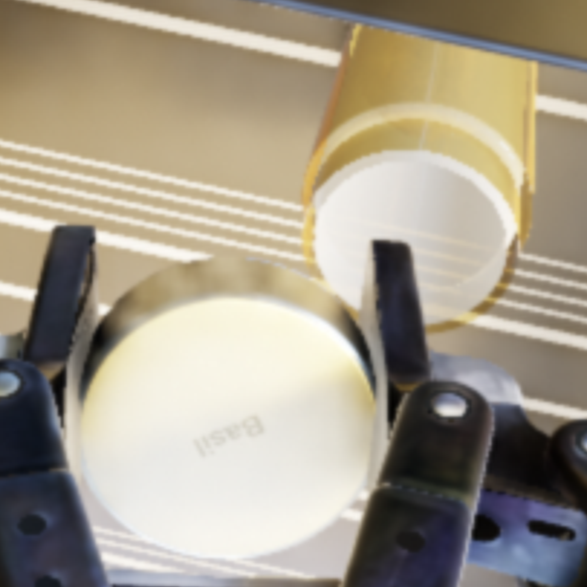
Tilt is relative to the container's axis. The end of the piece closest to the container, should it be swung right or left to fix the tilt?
It should be swung right.
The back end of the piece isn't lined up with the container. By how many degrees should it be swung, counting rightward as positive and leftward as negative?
-10°
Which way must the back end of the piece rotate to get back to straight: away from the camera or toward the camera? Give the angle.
Away from the camera, 12°
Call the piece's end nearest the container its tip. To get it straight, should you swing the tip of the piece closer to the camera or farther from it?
closer
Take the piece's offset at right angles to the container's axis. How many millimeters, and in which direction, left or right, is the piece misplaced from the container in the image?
23.4 mm, left
